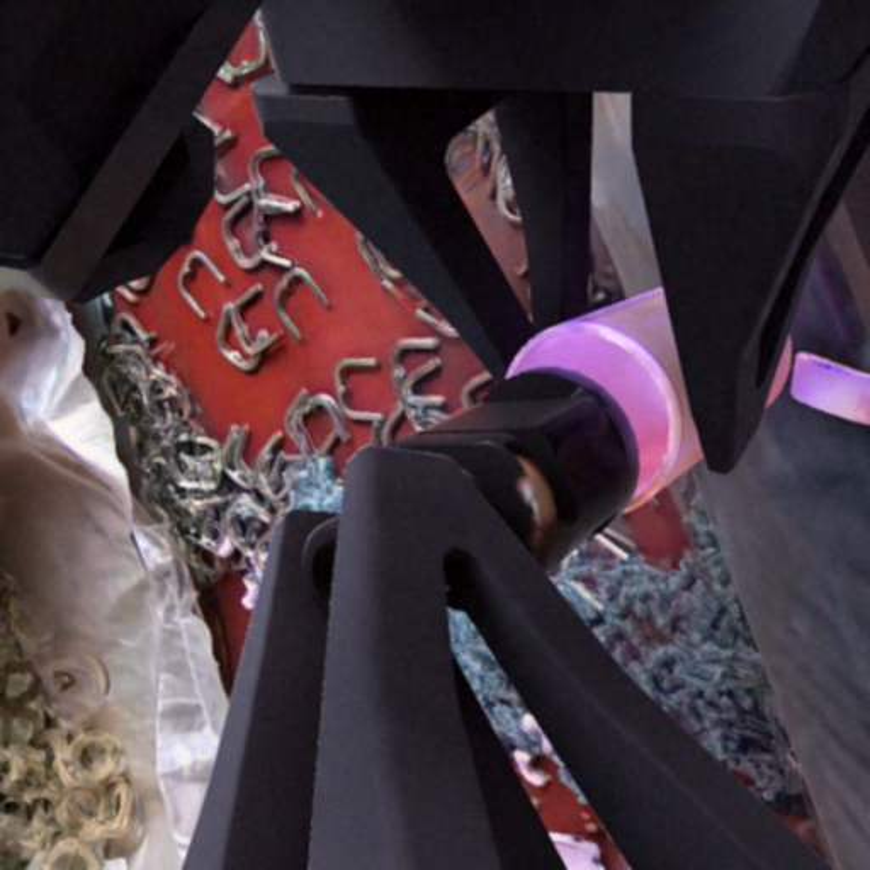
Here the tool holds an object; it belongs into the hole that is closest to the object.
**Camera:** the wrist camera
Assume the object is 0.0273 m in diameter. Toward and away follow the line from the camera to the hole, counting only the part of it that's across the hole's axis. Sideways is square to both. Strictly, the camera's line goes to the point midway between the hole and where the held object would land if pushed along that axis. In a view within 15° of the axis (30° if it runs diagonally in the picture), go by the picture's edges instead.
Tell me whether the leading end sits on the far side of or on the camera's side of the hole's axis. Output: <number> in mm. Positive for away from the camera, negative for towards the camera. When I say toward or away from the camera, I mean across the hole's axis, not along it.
4.1

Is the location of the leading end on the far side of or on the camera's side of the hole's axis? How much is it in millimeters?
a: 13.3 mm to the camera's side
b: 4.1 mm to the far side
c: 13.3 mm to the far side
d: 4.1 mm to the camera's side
b

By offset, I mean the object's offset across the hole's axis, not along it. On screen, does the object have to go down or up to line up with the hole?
Up

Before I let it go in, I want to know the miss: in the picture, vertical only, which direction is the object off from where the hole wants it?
Down

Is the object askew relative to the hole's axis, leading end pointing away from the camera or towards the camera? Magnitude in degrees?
Away, 1°
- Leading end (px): (559, 450)
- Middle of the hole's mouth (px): (583, 422)
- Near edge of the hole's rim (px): (654, 381)
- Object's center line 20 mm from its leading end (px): (494, 491)
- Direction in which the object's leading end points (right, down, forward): [0.56, -0.27, 0.79]
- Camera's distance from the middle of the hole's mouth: 15.5 cm
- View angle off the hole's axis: 31°
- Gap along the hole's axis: 3.7 mm
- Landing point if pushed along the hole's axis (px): (570, 444)
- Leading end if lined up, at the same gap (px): (572, 428)
